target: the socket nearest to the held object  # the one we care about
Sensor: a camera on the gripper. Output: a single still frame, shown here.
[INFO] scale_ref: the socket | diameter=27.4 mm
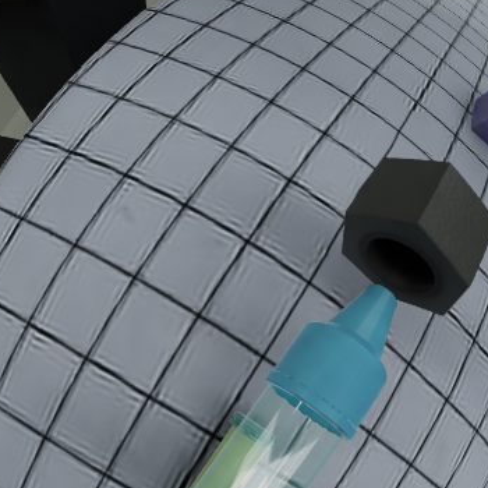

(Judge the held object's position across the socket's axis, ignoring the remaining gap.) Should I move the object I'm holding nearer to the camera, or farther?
I should move it farther.
